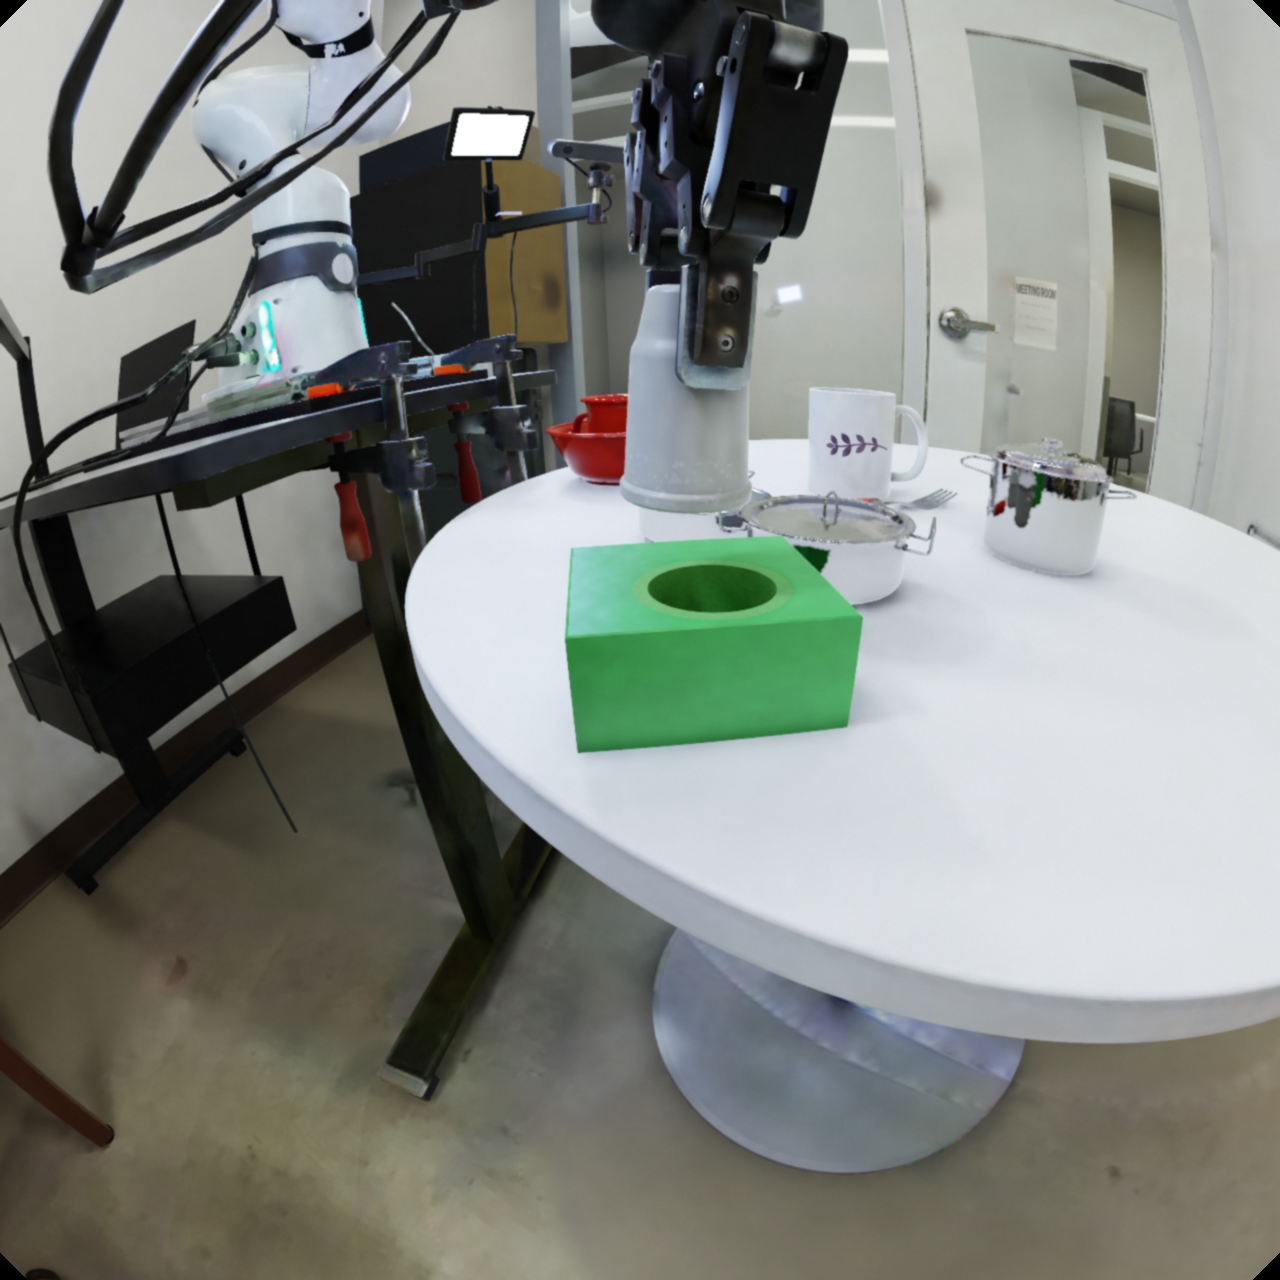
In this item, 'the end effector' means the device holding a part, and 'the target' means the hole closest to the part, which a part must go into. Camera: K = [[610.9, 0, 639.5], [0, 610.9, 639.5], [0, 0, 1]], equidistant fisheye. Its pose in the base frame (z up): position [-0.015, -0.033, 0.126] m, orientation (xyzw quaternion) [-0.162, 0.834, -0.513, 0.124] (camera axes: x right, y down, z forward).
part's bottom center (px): [685, 493]
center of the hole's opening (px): [712, 586]
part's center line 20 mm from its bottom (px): [687, 438]
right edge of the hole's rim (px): [776, 586]
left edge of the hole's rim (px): [647, 586]
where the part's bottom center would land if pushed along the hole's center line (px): [687, 582]
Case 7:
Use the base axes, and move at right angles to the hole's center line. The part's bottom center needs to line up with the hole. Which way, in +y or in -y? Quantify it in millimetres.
1 mm +y
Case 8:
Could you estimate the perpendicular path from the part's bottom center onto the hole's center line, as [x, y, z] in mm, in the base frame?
[-9.9, 0.7, 0.0]
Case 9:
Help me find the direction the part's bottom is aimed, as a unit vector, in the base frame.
[0.07, -0.05, -1.00]
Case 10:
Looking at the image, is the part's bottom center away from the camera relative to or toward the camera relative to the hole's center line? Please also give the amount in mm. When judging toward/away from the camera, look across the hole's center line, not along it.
4 mm away
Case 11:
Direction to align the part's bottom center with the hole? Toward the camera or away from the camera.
toward
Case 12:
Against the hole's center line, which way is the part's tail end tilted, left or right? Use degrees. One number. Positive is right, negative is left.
3
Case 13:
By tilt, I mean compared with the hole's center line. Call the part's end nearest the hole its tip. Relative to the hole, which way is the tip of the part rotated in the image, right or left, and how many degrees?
Left, 3 degrees
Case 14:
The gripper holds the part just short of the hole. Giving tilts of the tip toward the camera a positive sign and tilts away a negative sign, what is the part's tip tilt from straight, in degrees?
-4°
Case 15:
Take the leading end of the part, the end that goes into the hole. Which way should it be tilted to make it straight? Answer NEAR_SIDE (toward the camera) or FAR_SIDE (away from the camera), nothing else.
NEAR_SIDE
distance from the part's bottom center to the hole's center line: 10 mm
